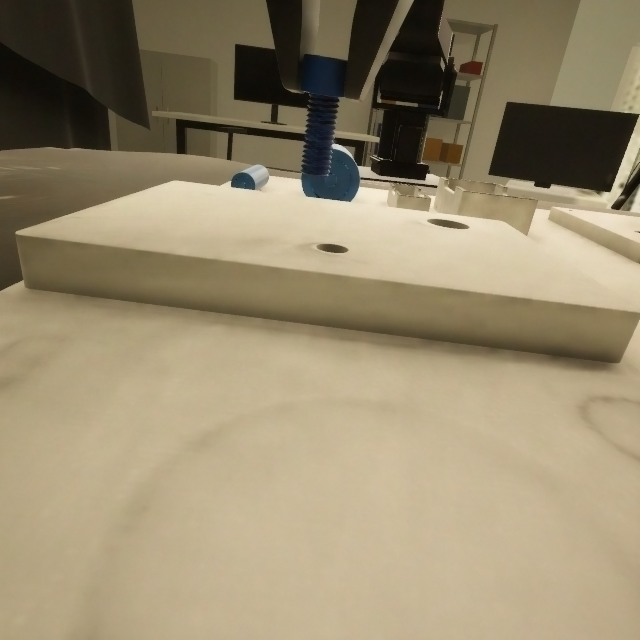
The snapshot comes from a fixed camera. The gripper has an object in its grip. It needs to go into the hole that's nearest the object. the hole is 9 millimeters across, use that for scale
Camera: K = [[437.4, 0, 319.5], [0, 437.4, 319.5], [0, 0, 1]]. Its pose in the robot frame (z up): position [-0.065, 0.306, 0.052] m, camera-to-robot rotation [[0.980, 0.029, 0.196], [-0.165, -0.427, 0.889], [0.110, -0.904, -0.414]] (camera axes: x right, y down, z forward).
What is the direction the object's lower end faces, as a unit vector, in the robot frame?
[0.00, 0.12, -0.99]

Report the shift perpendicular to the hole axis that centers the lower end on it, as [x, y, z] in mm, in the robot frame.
[5.4, -9.4, 0.0]

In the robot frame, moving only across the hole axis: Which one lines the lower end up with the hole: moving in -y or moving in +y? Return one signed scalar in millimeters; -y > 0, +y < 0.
9.4

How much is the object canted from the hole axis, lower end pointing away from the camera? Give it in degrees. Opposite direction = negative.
7

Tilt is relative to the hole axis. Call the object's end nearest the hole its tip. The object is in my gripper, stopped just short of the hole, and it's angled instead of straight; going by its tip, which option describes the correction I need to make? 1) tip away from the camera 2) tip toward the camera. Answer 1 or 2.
2

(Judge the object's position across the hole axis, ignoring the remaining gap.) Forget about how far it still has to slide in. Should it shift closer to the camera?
Yes

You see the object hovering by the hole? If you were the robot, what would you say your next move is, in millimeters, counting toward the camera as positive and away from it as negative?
+8.1 mm

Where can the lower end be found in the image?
(314, 173)

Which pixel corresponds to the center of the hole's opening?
(332, 247)

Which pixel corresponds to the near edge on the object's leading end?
(314, 177)

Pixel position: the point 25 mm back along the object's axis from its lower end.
(327, 71)

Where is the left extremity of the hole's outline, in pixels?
(316, 246)

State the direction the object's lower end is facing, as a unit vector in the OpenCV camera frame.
[-0.13, 0.84, 0.52]

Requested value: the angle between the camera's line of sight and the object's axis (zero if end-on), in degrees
77 degrees

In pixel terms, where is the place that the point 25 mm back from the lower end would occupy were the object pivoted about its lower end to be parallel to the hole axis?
(325, 71)

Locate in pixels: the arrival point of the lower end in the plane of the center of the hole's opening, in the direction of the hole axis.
(308, 237)

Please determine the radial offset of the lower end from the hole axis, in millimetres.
10.8 mm
